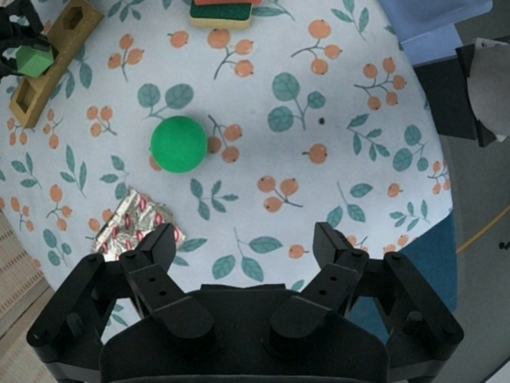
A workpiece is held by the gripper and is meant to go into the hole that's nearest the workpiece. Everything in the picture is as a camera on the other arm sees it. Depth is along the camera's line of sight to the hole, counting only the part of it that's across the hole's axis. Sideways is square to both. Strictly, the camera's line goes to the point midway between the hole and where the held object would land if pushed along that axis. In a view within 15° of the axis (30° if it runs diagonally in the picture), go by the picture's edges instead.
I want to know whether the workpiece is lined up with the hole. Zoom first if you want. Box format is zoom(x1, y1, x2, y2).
zoom(0, 0, 100, 100)
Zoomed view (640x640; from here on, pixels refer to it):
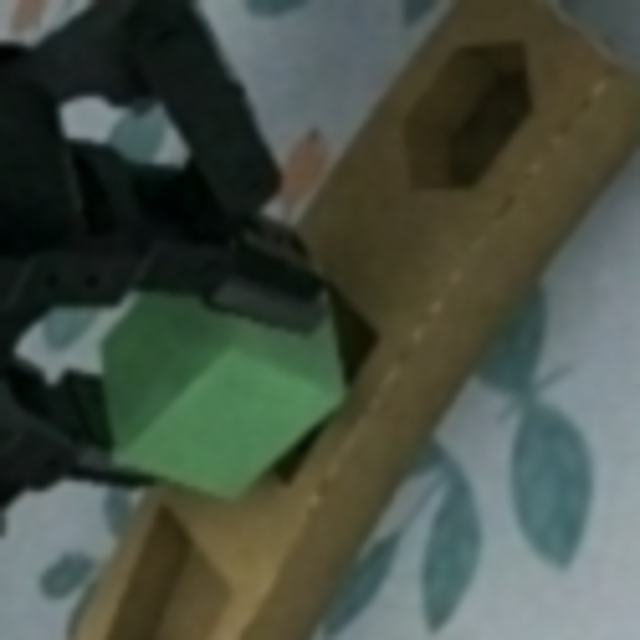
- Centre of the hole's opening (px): (294, 369)
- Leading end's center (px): (277, 385)
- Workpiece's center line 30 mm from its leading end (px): (187, 346)
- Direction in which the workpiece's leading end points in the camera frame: [-0.05, -0.14, 0.99]
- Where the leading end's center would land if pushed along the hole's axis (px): (290, 388)
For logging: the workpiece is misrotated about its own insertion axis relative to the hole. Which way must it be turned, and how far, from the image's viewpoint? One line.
counterclockwise 21 degrees
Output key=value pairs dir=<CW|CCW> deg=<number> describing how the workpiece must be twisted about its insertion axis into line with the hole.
dir=CCW deg=21
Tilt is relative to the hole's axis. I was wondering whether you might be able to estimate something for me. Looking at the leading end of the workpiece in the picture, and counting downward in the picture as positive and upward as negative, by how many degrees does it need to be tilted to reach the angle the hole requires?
-8°
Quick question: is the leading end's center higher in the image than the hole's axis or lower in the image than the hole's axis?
Lower
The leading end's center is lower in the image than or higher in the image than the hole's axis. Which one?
Lower
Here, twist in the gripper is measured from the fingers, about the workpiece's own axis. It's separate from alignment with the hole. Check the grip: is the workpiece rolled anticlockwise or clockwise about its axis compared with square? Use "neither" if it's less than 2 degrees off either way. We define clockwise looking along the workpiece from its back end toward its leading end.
Clockwise
